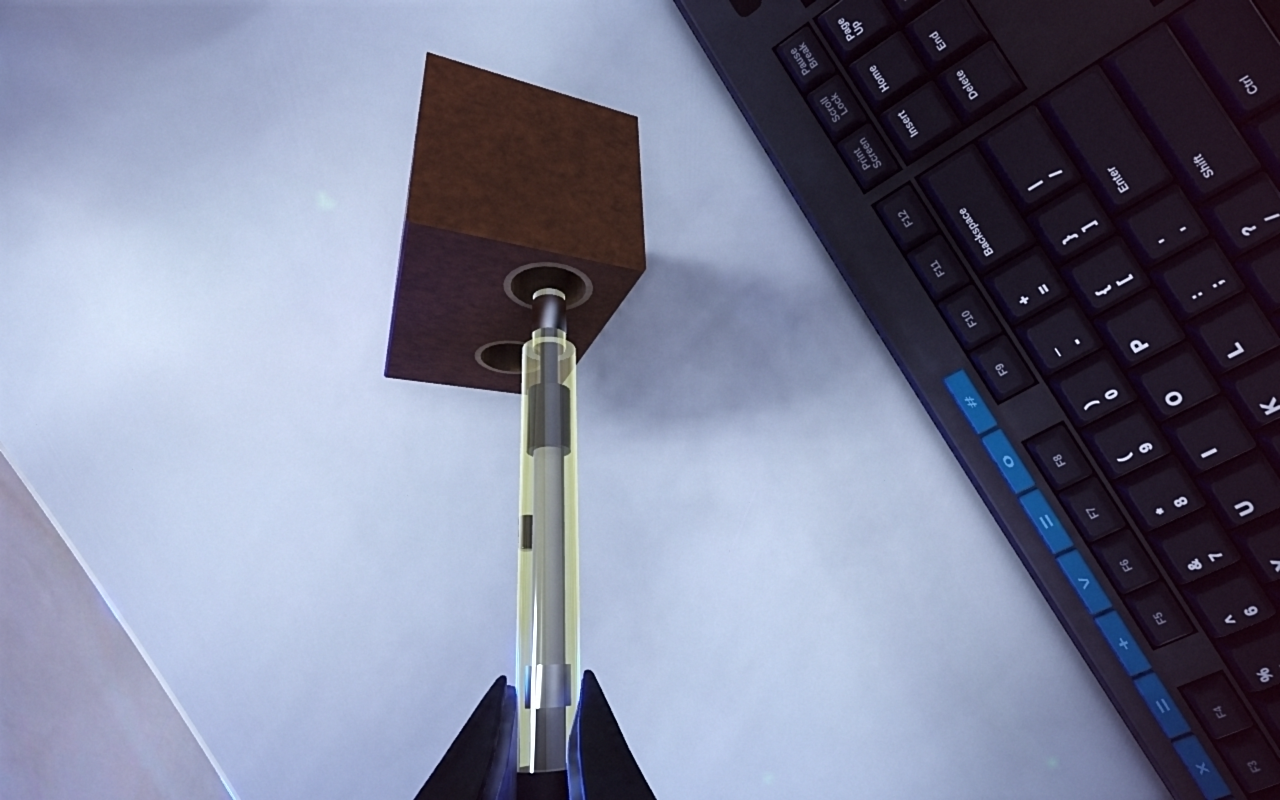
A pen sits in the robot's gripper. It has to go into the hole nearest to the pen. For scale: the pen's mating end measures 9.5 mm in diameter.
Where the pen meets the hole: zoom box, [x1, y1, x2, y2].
[480, 180, 710, 410]
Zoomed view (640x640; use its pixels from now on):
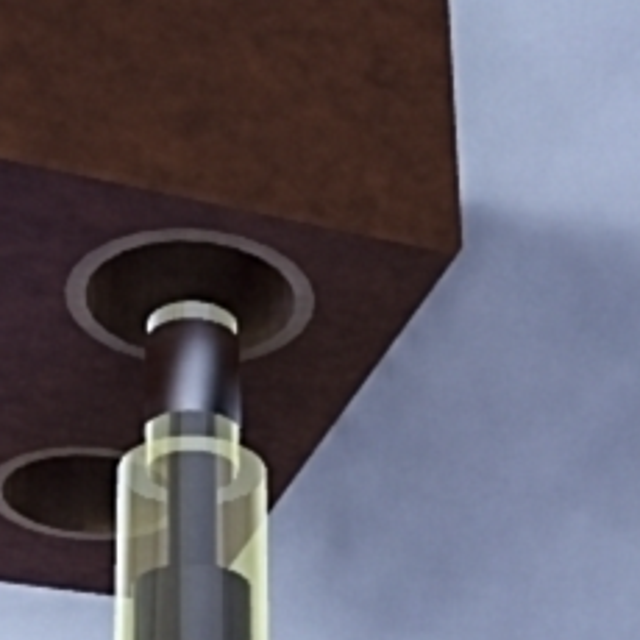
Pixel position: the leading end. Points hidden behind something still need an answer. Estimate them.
[192, 325]
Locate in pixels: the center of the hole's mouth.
[190, 301]
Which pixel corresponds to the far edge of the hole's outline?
[190, 356]
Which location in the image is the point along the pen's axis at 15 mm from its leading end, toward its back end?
[192, 522]
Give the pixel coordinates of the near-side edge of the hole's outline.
[191, 240]
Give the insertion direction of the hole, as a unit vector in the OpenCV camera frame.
[-0.04, -0.92, 0.39]
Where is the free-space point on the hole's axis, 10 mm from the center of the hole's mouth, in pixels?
[188, 429]
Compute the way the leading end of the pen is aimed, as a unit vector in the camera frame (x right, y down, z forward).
[-0.05, -0.92, 0.40]
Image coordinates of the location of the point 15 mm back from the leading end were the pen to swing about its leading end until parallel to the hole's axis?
[189, 523]
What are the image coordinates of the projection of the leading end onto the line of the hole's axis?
[190, 327]
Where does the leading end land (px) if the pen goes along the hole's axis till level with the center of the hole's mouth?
[193, 300]
